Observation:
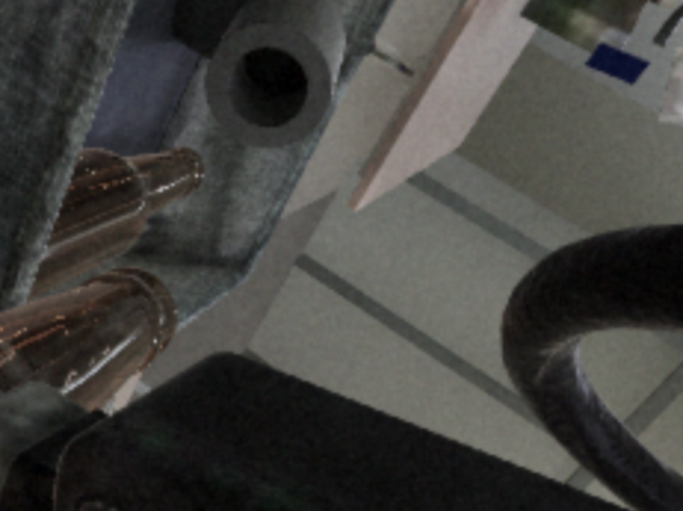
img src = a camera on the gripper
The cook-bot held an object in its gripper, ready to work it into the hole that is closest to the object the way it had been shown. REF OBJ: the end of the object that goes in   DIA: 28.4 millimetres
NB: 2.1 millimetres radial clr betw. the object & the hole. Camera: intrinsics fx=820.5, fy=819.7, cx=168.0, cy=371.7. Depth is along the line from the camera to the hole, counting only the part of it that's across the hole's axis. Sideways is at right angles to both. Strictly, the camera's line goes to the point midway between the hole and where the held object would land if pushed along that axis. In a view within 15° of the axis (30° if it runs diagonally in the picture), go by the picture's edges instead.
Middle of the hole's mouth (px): (267, 88)
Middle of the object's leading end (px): (135, 311)
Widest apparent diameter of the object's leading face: 95 px
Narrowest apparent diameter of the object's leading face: 81 px
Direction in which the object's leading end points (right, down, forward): [0.40, -0.35, 0.85]
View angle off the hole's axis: 22.1°
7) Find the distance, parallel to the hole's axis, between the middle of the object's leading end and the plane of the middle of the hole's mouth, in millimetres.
Unclear at this size: about 132 to 169 mm. A closer look would settle it.
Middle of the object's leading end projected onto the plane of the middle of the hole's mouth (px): (242, 92)
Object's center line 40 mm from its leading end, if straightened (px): (88, 409)
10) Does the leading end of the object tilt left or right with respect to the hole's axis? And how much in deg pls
Right, 15.0°
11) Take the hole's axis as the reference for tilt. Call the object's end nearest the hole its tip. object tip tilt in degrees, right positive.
15.0
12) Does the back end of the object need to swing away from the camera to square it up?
Yes
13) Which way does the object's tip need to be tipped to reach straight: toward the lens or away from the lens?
Toward the lens, by 12.2°.
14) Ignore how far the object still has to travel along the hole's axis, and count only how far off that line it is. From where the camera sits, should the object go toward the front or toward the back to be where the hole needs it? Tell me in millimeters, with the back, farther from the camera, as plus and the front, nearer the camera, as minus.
-6.1 mm
